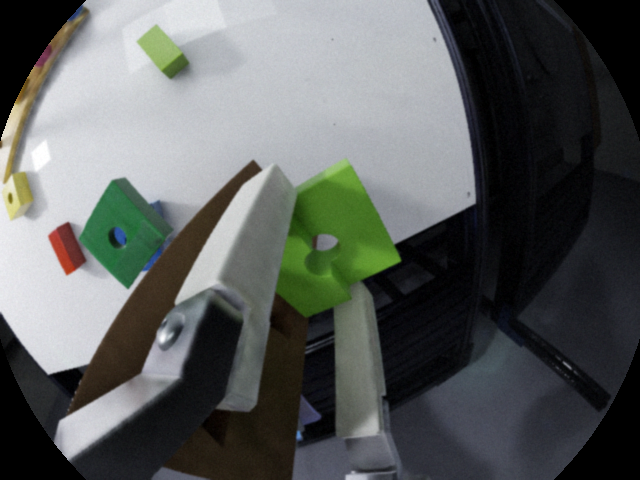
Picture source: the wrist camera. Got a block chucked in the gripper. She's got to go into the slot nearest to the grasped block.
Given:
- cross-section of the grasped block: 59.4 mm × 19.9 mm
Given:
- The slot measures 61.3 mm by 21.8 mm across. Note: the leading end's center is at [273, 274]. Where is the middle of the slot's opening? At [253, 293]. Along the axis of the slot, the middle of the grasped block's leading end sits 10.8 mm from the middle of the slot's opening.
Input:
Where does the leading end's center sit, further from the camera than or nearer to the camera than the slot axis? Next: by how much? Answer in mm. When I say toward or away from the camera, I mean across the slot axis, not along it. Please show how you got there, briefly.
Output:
Leading end at [273, 274], slot at [253, 293]
Gap along the axis ≈ 10.8 mm
Pushed straight in, it lands at [260, 281]
Its miss has a component of 11.0 px further from the camera
Scale that way ≈ 1.24 px/mm
Offset = 11.0 / 1.24 = 8.9 mm
Final answer: Further, 8.9 mm
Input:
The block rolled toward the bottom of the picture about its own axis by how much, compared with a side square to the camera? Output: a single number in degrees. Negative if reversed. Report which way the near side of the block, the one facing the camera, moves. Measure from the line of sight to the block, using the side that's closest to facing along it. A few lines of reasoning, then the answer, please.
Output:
Across its leading end, its midline runs from [234, 234] to [305, 304]
Square to the camera, that would run from [249, 223] to [299, 323]
So it's rolled about 35° toward the bottom of the picture
Final answer: 35
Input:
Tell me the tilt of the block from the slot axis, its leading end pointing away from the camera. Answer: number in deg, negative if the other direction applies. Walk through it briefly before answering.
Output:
If it were straight, the block would be seen about 54° from end-on
It's seen about 59° from end-on
Its rear end leans 59 - 54 = 5° further from the camera, so its leading end points nearer to the camera
Final answer: -5
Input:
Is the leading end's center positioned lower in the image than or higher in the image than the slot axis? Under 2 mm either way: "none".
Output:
Higher
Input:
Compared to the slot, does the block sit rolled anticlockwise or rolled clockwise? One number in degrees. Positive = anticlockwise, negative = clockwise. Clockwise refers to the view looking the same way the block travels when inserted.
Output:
3
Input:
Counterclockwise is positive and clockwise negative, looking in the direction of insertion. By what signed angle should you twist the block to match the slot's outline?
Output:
-3°
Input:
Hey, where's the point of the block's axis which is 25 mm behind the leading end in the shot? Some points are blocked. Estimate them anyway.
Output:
[314, 253]
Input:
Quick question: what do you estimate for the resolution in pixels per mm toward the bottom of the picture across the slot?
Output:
2.0
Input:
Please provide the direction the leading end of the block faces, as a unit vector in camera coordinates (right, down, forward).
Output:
[-0.85, 0.44, 0.28]
